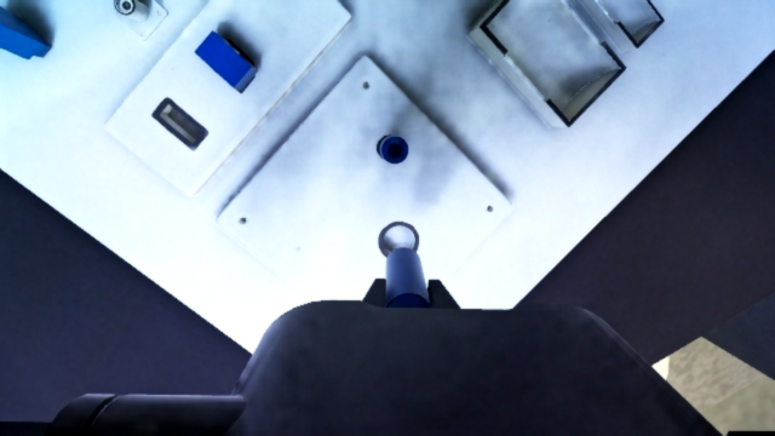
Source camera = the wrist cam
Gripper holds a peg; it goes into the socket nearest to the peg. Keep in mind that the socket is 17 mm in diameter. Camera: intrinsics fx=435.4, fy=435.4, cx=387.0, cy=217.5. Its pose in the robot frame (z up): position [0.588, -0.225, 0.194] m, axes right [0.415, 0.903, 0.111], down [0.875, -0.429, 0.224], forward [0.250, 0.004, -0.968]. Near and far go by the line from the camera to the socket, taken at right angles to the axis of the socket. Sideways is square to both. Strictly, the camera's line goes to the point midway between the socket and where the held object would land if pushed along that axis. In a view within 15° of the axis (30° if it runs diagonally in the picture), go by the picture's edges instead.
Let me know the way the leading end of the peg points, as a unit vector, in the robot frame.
[0.03, 0.11, -0.99]

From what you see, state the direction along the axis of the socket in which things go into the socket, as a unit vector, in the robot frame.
[0.00, 0.00, -1.00]

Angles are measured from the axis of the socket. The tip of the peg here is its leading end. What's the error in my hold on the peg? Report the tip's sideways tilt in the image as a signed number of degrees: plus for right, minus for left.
7°

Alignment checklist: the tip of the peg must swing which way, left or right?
left

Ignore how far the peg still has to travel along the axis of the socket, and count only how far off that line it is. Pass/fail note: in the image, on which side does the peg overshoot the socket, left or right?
Left

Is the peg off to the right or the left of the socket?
It's off to the left.

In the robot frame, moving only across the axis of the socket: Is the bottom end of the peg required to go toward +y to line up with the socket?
Yes

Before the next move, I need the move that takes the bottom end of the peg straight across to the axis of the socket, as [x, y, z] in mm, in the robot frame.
[1.0, 2.8, 0.0]

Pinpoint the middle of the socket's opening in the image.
[399, 241]

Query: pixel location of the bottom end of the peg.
[403, 263]

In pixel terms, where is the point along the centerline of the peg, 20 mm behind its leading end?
[404, 281]

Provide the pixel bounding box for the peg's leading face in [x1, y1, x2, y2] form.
[385, 246, 421, 280]

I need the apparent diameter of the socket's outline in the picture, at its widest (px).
32 px

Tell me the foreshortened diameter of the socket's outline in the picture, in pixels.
31 px

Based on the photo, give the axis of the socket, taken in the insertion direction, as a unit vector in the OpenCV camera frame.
[-0.11, -0.22, 0.97]

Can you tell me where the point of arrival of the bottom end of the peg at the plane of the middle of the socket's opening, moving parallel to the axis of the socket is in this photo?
[393, 242]
